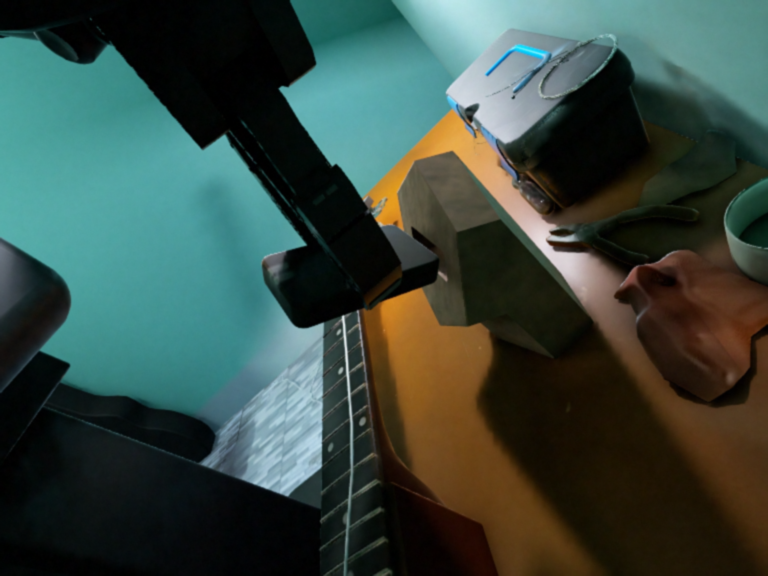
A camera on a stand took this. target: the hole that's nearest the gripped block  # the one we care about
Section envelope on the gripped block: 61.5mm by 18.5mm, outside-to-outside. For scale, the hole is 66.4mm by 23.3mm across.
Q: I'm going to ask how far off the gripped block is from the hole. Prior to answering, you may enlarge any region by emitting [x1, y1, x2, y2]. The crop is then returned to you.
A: [260, 80, 550, 370]
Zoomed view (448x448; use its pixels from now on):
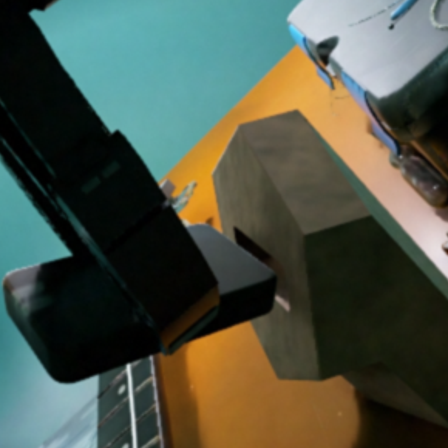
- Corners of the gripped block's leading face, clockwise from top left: (209, 222), (280, 274), (275, 307), (207, 253)
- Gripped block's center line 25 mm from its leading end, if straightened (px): (190, 278)
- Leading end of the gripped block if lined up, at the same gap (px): (239, 271)
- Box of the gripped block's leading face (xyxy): [207, 222, 280, 307]
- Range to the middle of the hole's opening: 30.5 cm
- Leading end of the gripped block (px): (241, 263)
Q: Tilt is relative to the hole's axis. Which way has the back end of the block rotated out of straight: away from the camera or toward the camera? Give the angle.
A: Toward the camera, 18°
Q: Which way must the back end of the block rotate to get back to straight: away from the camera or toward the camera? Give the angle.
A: Away from the camera, 18°
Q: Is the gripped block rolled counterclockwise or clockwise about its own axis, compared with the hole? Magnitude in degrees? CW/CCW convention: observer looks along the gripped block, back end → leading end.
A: 13° clockwise
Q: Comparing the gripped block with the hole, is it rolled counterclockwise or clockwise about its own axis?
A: Clockwise
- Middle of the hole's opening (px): (259, 265)
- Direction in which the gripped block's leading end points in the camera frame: [0.84, -0.29, 0.46]
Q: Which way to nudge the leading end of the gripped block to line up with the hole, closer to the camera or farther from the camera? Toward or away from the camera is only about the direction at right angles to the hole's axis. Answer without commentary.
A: Farther
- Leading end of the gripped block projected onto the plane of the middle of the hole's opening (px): (262, 256)
